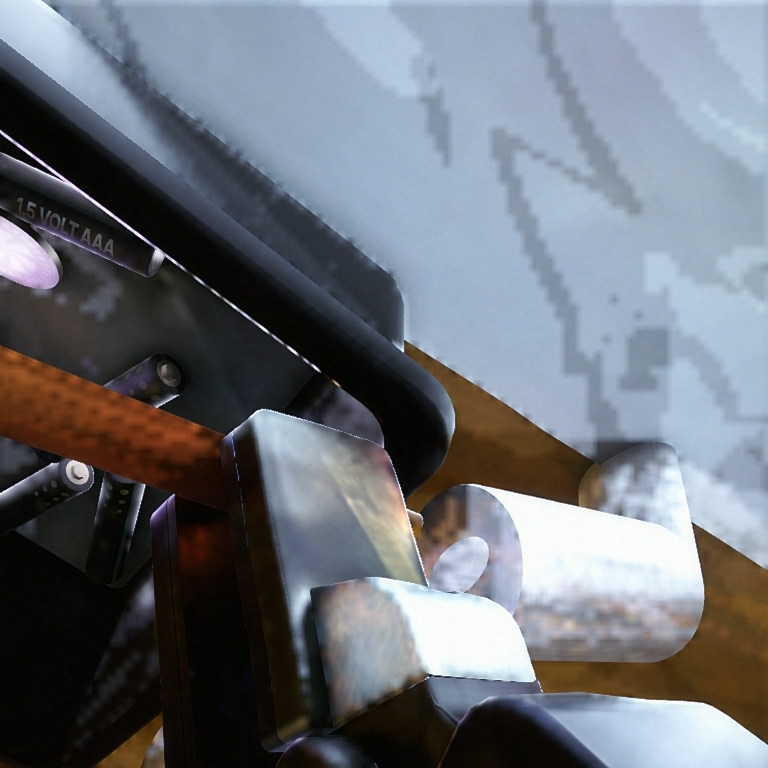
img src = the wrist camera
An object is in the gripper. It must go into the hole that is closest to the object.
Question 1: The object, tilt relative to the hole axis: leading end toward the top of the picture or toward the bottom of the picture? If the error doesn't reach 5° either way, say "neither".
down
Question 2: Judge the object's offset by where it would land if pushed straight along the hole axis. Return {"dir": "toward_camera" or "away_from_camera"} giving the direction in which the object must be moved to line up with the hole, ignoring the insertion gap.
{"dir": "toward_camera"}
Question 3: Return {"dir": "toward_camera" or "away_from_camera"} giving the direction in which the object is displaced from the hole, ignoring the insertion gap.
{"dir": "away_from_camera"}
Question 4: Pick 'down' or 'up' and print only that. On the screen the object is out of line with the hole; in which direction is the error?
up
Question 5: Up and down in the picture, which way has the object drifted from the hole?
Up
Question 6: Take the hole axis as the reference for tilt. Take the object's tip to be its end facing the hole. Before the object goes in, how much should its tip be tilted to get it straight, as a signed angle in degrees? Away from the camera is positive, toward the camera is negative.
+2°
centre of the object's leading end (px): [400, 538]
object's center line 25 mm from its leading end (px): [259, 487]
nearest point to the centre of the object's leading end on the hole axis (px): [406, 562]
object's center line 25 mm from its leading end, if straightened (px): [255, 517]
